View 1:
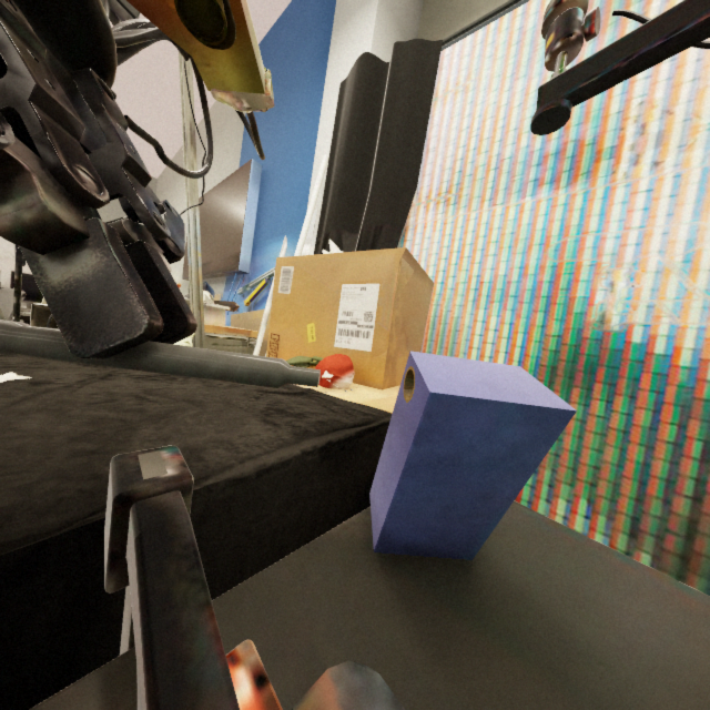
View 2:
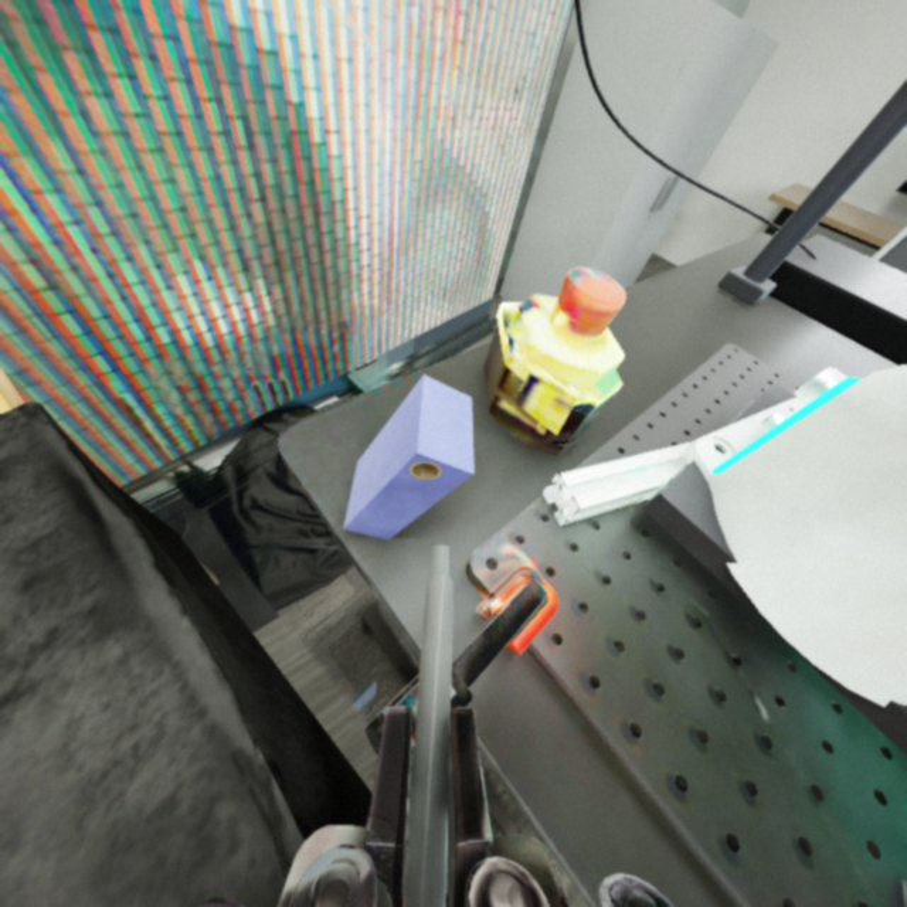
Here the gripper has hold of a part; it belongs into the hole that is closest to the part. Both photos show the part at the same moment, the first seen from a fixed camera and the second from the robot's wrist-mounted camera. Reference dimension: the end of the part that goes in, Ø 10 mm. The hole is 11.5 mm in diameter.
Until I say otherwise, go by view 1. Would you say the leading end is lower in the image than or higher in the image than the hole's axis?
lower
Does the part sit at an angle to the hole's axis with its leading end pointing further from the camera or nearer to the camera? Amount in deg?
nearer, 1 degree
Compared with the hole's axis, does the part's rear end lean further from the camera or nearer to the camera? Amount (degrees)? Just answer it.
further, 1 degree
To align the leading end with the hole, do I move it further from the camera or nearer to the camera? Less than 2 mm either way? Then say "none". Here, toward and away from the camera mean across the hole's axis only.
further
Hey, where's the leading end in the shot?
(319, 378)
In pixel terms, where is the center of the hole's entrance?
(408, 384)
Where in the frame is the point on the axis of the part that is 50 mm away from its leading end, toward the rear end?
(167, 358)
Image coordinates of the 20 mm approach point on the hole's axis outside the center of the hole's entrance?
(357, 377)
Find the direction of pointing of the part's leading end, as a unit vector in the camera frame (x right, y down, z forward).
[0.99, 0.14, 0.06]
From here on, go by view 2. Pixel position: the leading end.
(441, 547)
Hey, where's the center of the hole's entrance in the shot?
(425, 471)
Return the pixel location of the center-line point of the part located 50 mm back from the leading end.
(433, 709)
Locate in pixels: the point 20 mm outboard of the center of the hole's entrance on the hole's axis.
(422, 512)
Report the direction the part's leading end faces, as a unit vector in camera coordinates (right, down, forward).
[0.03, -0.80, 0.60]
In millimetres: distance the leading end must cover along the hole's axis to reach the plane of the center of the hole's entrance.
33.8 mm
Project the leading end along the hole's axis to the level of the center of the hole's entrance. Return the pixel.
(443, 474)
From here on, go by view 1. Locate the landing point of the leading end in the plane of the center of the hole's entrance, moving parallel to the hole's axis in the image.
(415, 390)
